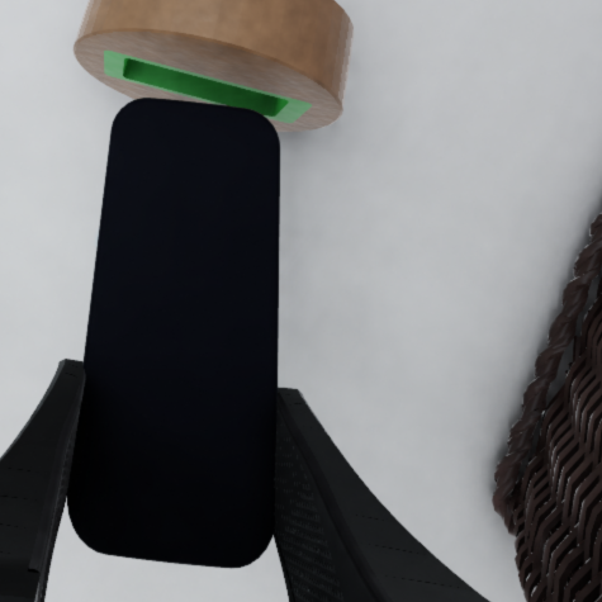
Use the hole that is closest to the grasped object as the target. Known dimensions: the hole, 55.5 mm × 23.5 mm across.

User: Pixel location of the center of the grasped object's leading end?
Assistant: (194, 107)

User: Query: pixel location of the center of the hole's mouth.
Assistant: (201, 88)

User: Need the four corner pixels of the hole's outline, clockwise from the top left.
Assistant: (123, 57), (291, 101), (273, 117), (123, 77)

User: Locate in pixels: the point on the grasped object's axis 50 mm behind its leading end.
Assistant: (183, 280)

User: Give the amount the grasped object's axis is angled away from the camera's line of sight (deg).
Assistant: 75°

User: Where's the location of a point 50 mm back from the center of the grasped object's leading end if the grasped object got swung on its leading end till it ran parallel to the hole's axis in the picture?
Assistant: (155, 274)

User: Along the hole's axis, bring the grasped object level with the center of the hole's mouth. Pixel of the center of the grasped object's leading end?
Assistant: (202, 76)

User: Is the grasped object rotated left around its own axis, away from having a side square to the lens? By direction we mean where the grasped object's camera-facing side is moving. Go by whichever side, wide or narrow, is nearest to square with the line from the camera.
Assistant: no

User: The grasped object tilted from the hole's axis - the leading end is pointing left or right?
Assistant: left

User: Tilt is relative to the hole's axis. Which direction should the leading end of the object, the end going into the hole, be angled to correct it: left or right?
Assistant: right

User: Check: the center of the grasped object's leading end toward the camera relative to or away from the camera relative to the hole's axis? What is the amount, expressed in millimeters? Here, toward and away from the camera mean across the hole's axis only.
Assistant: toward, 14 mm

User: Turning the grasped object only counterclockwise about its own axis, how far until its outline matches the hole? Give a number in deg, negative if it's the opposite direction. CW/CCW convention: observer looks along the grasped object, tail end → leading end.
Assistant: 1
